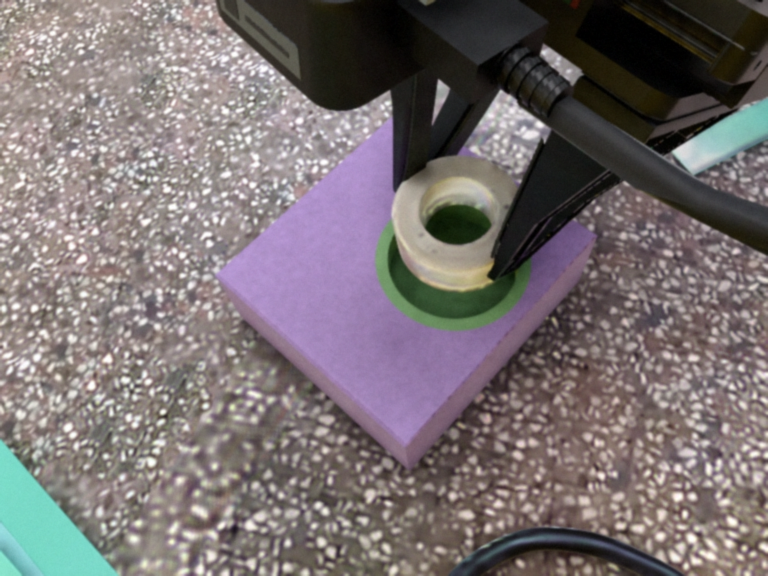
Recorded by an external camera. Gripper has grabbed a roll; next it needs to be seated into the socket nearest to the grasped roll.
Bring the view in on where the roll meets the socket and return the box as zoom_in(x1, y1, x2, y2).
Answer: zoom_in(350, 110, 580, 340)
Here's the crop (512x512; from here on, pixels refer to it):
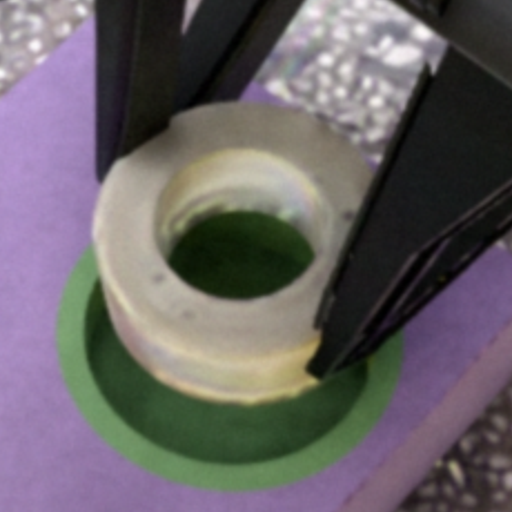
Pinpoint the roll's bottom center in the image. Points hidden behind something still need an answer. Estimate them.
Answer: [242, 280]
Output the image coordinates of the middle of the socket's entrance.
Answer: [228, 330]
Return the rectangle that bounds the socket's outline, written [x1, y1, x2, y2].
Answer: [84, 207, 374, 464]
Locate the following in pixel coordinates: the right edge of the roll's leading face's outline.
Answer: [383, 283]
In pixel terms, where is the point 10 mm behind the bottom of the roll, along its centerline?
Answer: [240, 249]
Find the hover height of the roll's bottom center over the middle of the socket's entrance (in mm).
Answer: 3
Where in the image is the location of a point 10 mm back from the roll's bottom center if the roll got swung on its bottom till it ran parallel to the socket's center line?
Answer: [244, 246]
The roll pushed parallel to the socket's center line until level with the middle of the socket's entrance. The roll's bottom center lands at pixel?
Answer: [241, 290]
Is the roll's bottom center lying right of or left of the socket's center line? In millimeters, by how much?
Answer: 2 mm right
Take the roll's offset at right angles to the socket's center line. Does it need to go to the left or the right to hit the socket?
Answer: left
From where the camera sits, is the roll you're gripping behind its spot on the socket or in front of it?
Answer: Behind
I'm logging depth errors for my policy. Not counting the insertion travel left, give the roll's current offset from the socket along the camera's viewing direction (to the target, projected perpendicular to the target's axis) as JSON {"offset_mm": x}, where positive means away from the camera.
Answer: {"offset_mm": 7}
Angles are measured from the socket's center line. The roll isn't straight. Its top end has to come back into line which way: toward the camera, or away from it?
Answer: away
